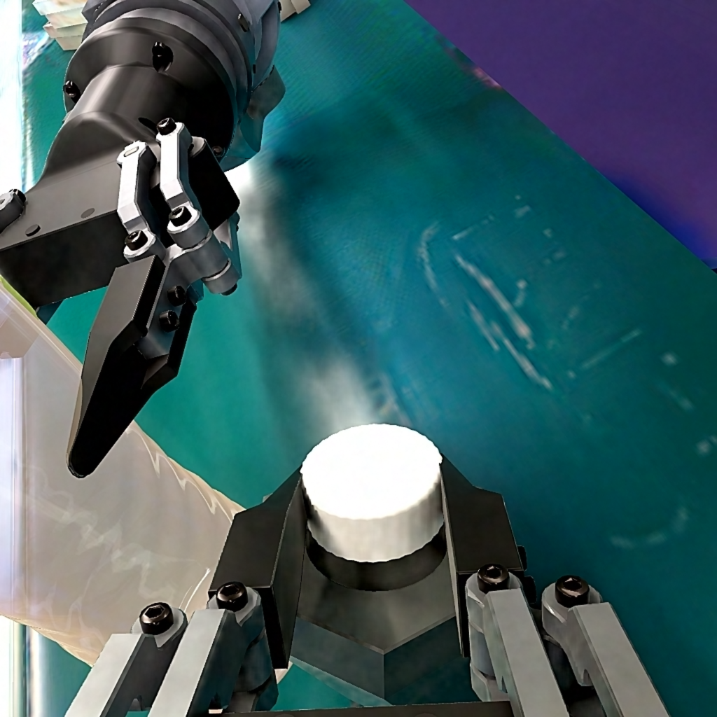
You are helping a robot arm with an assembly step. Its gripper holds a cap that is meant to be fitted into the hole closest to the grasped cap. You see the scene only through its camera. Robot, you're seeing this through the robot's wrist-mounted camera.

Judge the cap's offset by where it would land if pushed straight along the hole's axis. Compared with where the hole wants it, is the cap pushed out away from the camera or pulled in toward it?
Pulled in
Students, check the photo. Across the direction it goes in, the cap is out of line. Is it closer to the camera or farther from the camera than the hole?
Closer
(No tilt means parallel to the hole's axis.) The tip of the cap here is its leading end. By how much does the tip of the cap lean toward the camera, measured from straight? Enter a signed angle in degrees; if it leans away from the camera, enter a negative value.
-2°
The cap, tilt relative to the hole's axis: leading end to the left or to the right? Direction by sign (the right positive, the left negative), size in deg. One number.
5
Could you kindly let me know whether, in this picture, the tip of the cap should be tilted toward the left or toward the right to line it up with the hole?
The tip should be tilted toward the left.
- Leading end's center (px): (376, 509)
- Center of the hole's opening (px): (376, 536)
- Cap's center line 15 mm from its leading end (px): (370, 465)
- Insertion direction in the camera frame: [0.03, 0.87, 0.49]
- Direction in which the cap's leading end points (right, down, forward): [0.11, 0.85, 0.51]
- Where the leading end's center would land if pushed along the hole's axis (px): (377, 541)
